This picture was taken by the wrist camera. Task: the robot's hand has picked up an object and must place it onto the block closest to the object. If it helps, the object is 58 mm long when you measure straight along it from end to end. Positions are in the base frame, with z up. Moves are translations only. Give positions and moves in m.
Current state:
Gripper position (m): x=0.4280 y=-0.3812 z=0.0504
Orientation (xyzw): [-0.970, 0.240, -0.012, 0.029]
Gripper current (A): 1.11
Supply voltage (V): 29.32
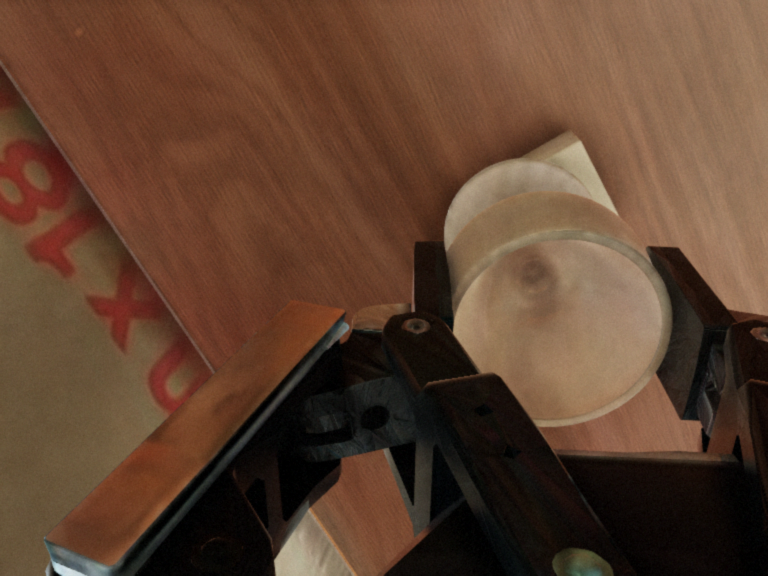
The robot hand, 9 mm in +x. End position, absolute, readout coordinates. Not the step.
x=0.4370 y=-0.3812 z=0.0504

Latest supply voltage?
29.32 V
